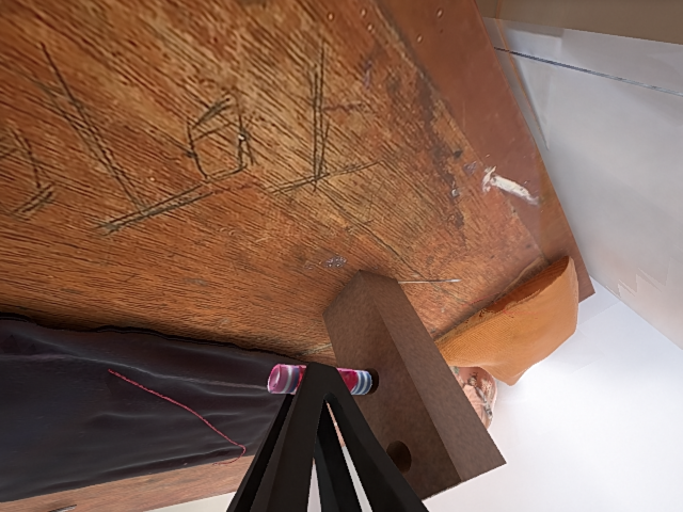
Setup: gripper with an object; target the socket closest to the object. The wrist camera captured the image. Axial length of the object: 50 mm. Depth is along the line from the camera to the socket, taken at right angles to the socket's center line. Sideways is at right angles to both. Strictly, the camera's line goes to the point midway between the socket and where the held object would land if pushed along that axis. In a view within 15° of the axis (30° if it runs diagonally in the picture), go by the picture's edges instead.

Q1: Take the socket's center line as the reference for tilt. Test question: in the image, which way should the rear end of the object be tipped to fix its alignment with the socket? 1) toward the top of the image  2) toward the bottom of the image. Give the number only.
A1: 2
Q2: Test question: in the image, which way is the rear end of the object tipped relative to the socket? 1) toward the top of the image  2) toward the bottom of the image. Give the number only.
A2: 1
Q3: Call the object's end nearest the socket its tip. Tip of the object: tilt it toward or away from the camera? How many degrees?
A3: Away, 2°
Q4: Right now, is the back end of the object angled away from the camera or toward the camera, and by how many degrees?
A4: Away from the camera, 2 degrees
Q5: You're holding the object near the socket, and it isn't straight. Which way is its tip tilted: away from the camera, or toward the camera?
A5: toward
